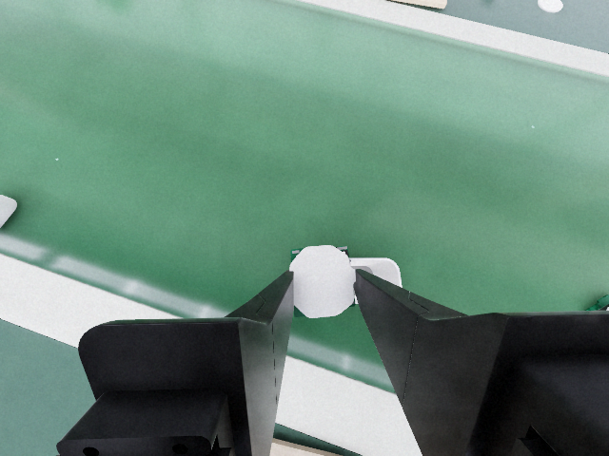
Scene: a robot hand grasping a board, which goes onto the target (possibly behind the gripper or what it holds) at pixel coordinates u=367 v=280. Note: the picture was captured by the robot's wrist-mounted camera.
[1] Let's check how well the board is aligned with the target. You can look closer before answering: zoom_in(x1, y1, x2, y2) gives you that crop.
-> zoom_in(160, 150, 460, 450)
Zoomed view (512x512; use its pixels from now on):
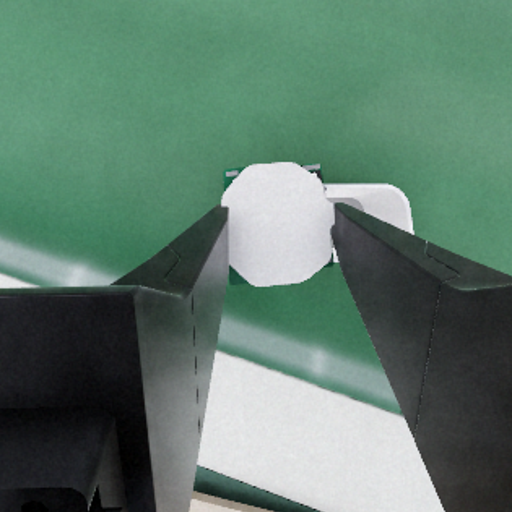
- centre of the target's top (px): (354, 222)
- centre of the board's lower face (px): (277, 220)
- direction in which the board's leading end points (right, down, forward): [-0.04, 0.25, 0.97]
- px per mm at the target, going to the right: 2.7
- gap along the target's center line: 3.6 mm
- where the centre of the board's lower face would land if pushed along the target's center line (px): (275, 220)

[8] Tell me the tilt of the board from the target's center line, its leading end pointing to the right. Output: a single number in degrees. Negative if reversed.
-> -1
